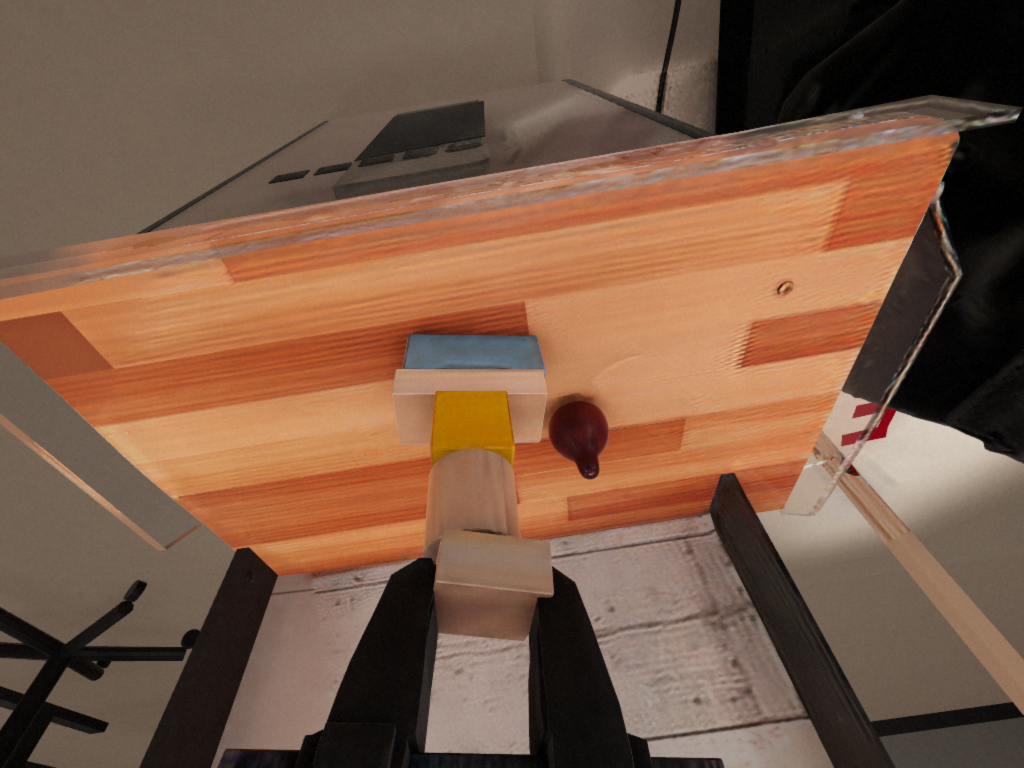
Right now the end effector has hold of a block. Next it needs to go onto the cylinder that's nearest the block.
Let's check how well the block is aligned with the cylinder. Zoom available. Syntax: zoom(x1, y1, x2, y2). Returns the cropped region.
zoom(370, 450, 590, 670)
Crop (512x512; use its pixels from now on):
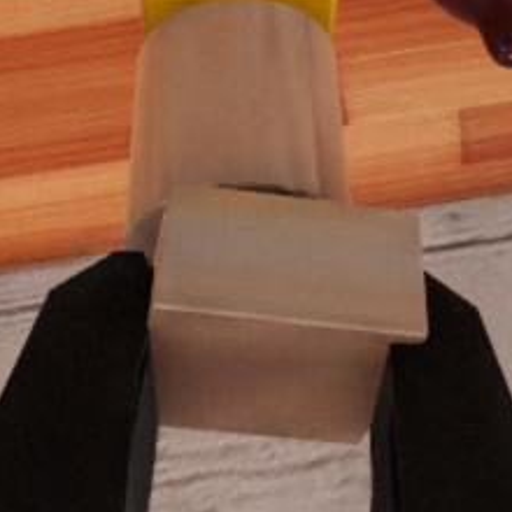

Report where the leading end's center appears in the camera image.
[274, 259]

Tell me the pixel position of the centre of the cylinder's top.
[240, 250]

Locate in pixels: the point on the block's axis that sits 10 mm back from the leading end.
[270, 341]

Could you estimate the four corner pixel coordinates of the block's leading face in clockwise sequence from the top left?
[170, 178], [420, 210], [360, 327], [143, 303]

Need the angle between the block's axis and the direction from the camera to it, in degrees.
62°

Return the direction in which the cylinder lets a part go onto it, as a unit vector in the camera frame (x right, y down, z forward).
[-0.08, -0.63, 0.77]

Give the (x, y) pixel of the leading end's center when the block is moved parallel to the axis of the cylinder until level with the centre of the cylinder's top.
[273, 241]

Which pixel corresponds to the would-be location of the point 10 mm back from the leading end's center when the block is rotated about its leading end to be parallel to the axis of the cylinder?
[277, 341]

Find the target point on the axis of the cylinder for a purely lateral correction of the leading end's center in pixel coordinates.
[240, 268]

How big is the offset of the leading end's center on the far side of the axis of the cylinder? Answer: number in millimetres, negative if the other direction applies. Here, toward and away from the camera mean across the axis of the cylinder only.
-2

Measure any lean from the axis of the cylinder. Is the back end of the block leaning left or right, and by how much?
Left, 5°

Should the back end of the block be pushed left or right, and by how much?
Right, 5°

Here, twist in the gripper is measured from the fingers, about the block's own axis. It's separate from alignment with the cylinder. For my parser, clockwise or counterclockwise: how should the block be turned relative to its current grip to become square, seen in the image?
counterclockwise

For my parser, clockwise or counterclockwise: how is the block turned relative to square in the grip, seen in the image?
clockwise

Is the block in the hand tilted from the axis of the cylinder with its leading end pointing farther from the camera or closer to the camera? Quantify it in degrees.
0°

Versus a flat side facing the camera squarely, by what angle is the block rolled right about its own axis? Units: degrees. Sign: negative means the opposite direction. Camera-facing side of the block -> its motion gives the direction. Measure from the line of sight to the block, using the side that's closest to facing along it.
9
